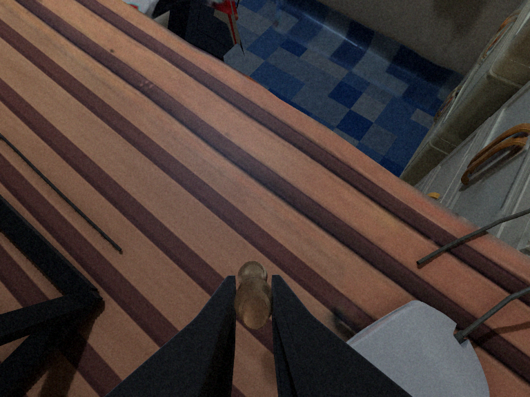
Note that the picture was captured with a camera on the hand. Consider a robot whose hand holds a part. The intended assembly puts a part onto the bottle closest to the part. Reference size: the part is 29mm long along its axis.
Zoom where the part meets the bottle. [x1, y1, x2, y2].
[190, 240, 320, 370]
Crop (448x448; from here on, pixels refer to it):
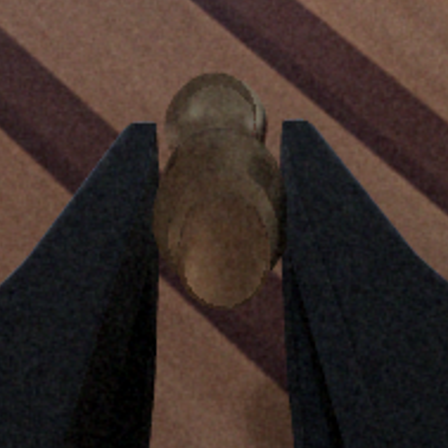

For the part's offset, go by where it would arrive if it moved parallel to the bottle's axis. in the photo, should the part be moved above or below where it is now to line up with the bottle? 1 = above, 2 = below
1

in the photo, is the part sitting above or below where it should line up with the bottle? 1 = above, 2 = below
2

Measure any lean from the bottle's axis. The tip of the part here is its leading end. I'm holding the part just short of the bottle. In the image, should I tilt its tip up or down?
Down

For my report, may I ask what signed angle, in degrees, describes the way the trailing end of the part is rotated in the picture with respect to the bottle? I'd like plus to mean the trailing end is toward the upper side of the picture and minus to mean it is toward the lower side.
-16°

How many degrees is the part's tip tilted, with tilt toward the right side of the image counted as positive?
-2°

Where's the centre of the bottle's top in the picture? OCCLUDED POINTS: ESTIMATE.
[214, 114]

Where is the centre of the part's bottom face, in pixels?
[221, 191]

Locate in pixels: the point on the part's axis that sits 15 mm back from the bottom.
[222, 223]

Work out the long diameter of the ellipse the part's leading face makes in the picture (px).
127

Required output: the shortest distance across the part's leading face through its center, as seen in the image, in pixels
122

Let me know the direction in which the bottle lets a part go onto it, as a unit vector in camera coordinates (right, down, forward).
[-0.01, 0.38, 0.93]

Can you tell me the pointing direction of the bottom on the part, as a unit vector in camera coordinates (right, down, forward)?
[-0.04, 0.11, 0.99]

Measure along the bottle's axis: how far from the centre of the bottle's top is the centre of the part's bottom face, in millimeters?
Unclear from nearly end-on: probably 0 to 12 mm. A look from the side would settle it.

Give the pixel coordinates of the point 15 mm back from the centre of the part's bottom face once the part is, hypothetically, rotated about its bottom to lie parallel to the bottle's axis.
[218, 179]

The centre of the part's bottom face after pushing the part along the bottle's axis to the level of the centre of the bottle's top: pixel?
[223, 197]
